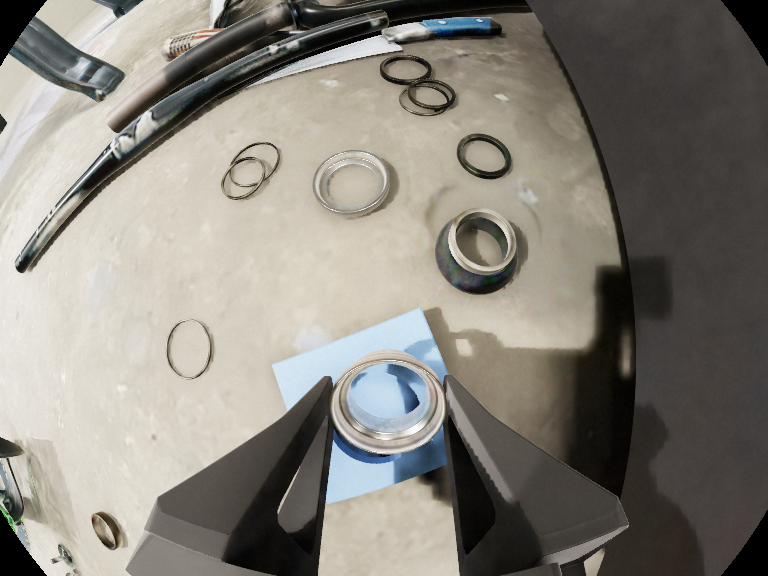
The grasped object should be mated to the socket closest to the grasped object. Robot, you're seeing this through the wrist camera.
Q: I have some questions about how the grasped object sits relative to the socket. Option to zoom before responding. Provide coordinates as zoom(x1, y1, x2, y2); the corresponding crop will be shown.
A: zoom(240, 260, 480, 500)
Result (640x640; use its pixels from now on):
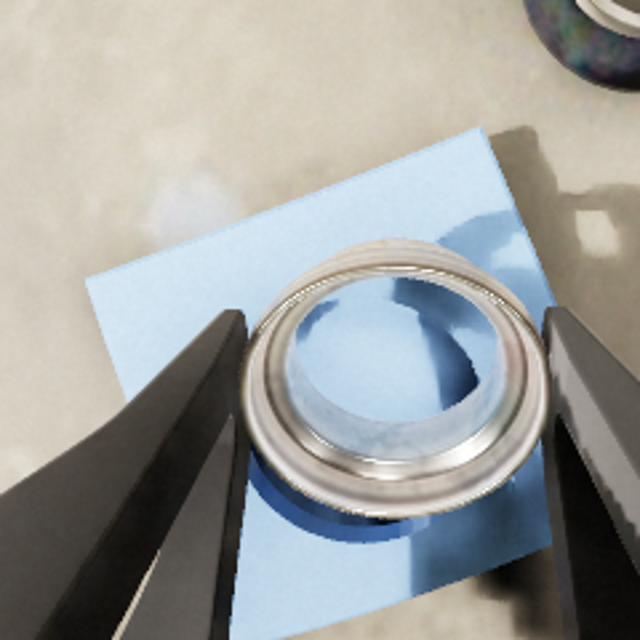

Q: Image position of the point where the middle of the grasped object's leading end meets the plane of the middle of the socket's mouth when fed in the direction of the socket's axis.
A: [398, 331]

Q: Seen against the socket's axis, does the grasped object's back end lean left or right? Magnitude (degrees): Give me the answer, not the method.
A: 0 degrees

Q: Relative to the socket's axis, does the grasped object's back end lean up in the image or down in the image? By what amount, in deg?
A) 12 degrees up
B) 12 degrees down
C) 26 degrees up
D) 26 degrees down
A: D

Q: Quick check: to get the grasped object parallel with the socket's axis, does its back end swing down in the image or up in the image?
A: Up

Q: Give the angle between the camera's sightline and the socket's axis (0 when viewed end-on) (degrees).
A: 11

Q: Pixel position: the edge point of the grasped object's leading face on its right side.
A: [509, 337]

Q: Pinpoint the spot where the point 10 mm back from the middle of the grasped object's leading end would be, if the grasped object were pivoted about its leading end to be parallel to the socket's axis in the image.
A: [394, 344]

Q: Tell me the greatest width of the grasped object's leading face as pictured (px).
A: 225

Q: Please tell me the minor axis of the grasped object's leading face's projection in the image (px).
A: 191

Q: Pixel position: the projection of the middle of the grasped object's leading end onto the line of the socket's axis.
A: [350, 444]

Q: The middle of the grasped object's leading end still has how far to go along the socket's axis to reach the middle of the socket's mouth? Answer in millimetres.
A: Can't tell exactly when looking along the axis: probably 10 to 25 mm. A look from the side would help.

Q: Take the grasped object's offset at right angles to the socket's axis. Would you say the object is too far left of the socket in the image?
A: No

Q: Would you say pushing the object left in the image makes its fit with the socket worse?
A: No

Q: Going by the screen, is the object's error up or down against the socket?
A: The error is up on the screen.

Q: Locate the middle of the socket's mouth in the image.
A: [358, 423]

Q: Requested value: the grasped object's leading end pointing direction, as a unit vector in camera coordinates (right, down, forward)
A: [0.02, -0.20, 0.98]

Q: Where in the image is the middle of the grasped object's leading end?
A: [396, 339]

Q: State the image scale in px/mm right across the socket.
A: 5.8
